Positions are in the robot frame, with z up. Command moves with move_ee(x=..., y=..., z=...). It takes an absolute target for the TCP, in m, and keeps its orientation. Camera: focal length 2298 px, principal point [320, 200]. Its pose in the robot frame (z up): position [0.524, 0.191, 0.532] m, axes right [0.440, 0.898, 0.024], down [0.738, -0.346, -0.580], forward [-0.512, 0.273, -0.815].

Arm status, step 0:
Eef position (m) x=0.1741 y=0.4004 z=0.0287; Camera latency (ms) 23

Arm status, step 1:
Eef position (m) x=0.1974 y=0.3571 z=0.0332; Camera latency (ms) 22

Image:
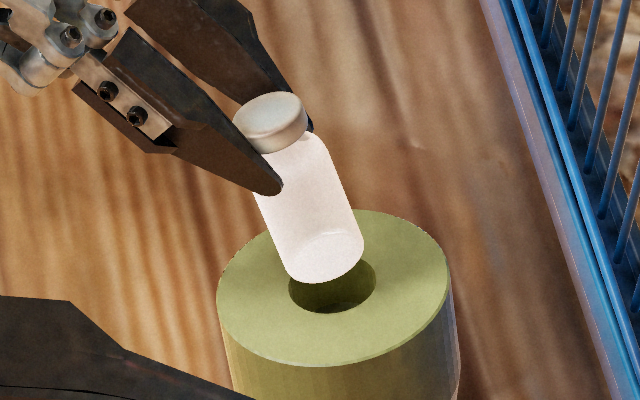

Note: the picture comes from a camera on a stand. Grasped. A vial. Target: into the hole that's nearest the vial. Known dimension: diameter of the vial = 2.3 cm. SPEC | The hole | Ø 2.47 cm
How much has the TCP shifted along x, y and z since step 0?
x=0.0233 y=-0.0433 z=0.0045
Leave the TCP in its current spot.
move_ee(x=0.1974, y=0.3571, z=0.0332)
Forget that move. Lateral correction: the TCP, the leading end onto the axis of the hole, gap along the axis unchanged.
move_ee(x=0.2016, y=0.3561, z=0.0345)
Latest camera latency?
22 ms
